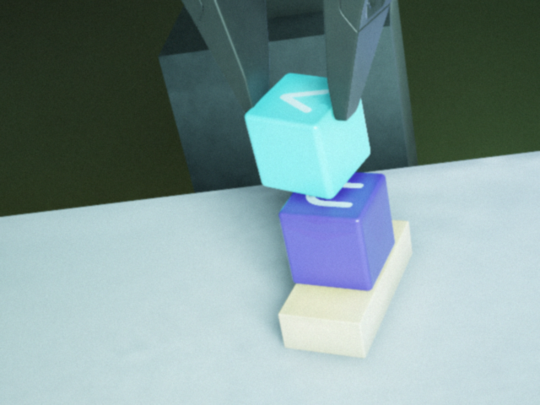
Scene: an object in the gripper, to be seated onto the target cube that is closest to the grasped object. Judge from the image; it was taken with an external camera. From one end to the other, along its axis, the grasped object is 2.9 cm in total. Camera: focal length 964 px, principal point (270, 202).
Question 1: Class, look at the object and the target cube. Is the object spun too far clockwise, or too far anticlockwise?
clockwise
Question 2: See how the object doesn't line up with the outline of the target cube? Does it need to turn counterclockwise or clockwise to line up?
counterclockwise
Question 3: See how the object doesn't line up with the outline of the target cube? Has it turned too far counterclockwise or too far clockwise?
clockwise
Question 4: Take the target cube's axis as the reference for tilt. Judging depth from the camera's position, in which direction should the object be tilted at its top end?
Away from the camera's position
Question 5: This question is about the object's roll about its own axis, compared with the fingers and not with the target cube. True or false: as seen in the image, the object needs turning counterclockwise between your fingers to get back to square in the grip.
True
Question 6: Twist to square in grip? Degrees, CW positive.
-7.9°
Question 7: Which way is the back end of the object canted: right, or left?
It's canted left.
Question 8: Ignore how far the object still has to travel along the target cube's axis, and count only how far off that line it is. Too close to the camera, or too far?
Too far.
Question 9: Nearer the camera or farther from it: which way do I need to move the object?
Nearer the camera.
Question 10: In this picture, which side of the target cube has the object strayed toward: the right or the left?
It has strayed toward the left.
